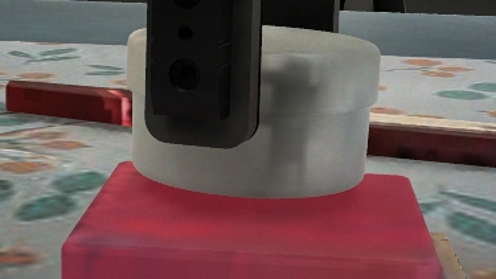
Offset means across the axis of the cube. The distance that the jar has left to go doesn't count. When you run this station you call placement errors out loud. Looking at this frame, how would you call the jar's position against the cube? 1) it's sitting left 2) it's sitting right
1

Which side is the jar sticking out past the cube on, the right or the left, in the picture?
left

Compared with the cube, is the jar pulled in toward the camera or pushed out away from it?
Pushed out

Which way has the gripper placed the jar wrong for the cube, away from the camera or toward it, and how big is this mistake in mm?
Away from the camera, 14.7 mm.

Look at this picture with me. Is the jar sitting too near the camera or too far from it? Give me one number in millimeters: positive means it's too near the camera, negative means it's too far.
-14.7 mm
